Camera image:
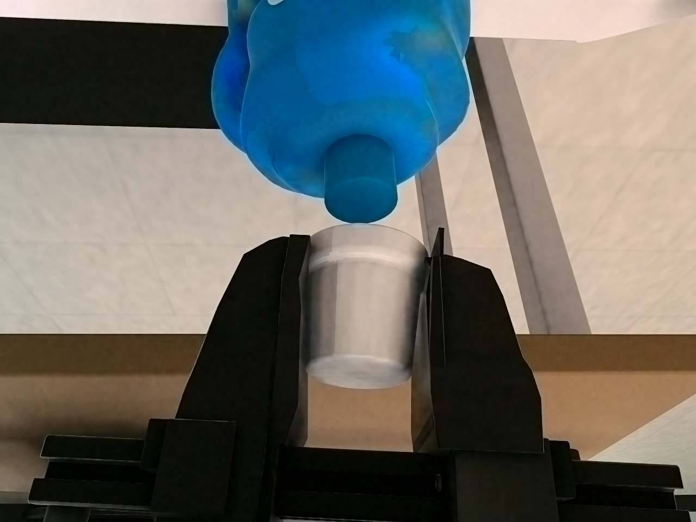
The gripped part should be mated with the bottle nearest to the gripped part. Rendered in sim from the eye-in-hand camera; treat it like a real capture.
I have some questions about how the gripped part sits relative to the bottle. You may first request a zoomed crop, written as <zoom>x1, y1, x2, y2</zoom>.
<zoom>220, 100, 490, 370</zoom>
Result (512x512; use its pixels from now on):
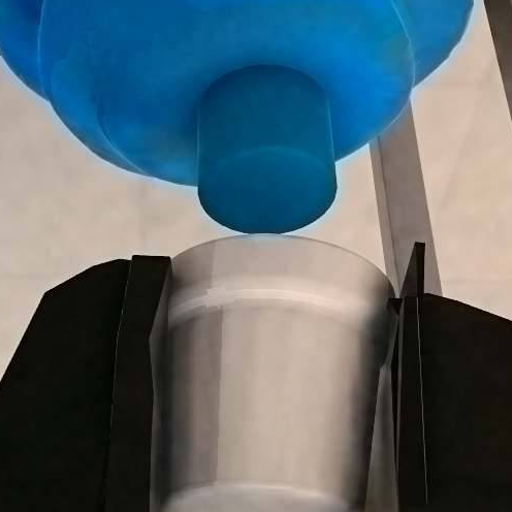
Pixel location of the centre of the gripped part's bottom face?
[274, 295]
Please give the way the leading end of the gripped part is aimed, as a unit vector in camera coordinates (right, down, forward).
[0.07, -0.88, 0.47]
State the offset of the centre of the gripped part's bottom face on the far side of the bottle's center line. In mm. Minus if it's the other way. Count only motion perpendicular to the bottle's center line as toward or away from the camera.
+0.1
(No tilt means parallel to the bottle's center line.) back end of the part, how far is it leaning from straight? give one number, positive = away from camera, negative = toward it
+5°
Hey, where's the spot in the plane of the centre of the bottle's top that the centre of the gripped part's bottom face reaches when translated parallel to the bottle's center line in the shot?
[268, 195]
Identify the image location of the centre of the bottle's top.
[267, 195]
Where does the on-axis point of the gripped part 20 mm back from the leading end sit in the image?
[263, 480]
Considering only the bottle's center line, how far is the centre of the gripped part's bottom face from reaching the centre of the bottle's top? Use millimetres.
13.3 mm
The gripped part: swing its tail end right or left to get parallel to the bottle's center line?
right
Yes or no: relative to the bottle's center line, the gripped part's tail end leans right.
no
